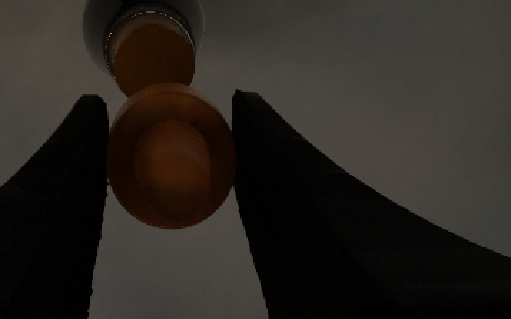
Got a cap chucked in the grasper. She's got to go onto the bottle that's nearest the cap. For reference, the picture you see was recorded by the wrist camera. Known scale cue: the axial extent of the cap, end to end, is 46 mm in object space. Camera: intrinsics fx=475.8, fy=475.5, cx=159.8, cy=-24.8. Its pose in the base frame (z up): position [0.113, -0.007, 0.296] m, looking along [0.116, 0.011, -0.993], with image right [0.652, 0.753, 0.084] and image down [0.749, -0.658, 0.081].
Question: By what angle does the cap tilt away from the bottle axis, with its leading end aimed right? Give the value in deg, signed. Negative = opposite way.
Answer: 0

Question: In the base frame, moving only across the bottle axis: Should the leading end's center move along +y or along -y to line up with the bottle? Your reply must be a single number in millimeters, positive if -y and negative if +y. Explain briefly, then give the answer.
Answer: Move right ≈ 1.4 mm, along [0.46, 0.89, 0.00]
Move to the far side ≈ -14.3 mm, along [0.89, -0.46, 0.00]
y: 1.4 × 0.89 + -14.3 × -0.46 = 7.8 mm
Answer: -7.8

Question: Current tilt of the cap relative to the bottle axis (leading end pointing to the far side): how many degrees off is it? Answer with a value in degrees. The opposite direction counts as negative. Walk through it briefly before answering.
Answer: If it were straight, the cap would be seen about 25° from end-on
It's seen about 10° from end-on
Its back end leans 25 - 10 = 15° to the near side, so its leading end points to the far side
Answer: 15

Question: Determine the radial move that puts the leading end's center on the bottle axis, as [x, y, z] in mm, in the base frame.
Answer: [-12.1, 7.7, 0.0]

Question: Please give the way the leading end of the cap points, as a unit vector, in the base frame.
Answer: [0.23, -0.11, -0.97]

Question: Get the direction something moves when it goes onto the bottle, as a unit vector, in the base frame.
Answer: [0.00, 0.00, -1.00]

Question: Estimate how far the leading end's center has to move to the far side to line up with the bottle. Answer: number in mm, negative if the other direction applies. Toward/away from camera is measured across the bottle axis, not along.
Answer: -14.3

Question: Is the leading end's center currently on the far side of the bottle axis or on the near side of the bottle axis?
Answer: Far side

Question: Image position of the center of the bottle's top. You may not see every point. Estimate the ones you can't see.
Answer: [154, 66]

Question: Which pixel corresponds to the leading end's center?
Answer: [168, 143]

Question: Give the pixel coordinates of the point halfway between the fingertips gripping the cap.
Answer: [170, 125]

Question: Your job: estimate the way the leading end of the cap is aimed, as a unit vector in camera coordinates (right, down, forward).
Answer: [-0.02, 0.16, 0.99]

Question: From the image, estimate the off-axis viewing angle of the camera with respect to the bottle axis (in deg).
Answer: 16°

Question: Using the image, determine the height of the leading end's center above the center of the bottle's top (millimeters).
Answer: 23.2 mm

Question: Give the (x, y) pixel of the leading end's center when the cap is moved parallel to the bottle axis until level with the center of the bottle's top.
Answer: [161, 111]
